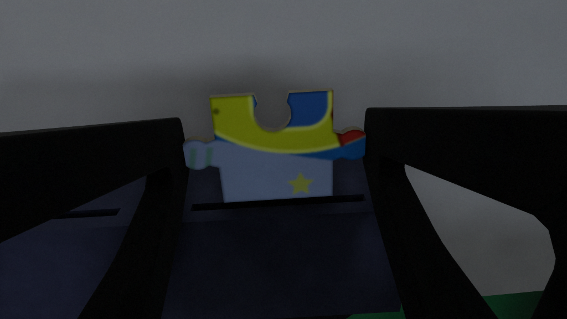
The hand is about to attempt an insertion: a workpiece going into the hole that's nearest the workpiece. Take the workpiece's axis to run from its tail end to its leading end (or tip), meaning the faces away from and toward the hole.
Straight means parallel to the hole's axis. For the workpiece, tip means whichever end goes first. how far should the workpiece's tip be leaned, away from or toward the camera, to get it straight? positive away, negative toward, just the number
+3°

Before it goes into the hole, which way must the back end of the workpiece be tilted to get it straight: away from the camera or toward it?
The back end must be tilted 3° toward the camera.

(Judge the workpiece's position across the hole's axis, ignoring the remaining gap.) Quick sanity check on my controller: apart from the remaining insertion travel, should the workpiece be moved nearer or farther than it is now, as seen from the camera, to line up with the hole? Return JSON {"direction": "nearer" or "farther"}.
{"direction": "farther"}

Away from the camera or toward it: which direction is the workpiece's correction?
Away from the camera.
